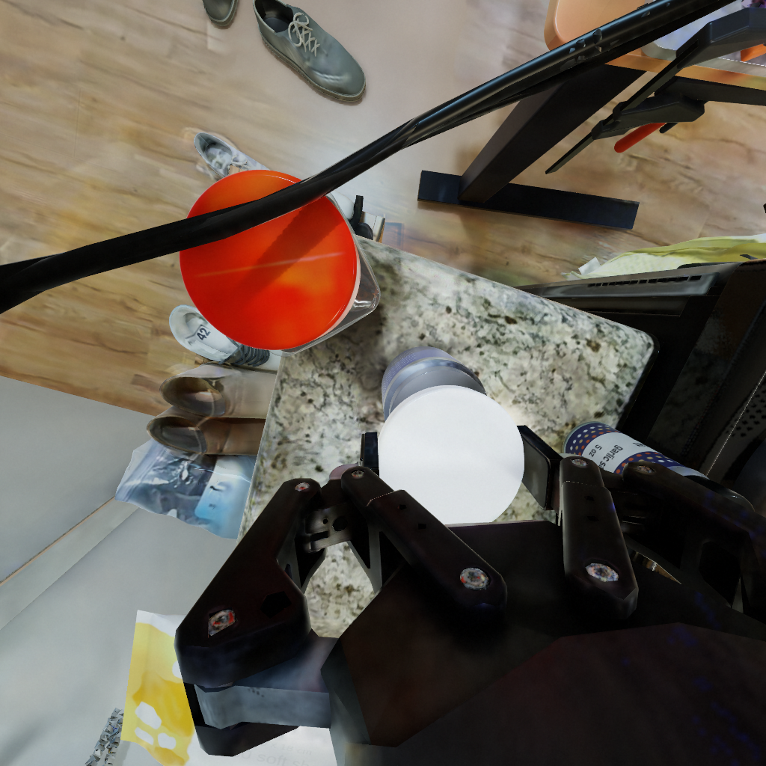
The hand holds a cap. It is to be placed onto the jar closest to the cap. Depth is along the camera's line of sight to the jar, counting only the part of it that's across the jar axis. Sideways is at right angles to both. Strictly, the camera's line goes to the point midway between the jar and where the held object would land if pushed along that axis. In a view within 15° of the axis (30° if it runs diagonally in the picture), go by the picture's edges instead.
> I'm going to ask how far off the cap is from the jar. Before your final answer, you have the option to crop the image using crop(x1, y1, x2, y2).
crop(330, 340, 550, 560)
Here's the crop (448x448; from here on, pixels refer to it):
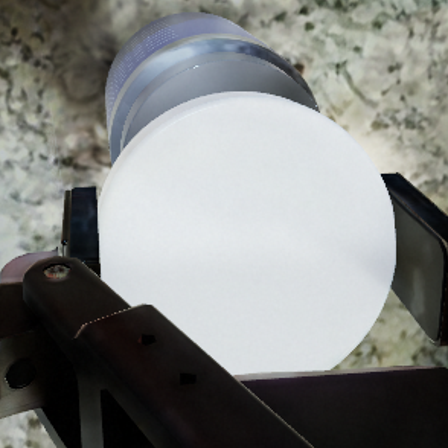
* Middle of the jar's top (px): (225, 161)
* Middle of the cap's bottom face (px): (236, 234)
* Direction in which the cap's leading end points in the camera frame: [-0.01, -0.05, 1.00]
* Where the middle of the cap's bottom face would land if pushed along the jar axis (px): (209, 177)

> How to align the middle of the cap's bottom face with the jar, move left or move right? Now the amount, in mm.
Right, 6.1 mm

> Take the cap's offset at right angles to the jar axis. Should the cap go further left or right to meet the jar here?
right

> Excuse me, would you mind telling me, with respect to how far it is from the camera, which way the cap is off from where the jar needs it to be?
Too far from the camera

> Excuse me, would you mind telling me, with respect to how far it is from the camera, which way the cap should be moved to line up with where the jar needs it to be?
Nearer the camera

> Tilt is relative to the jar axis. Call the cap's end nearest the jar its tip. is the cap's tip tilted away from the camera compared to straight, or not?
yes
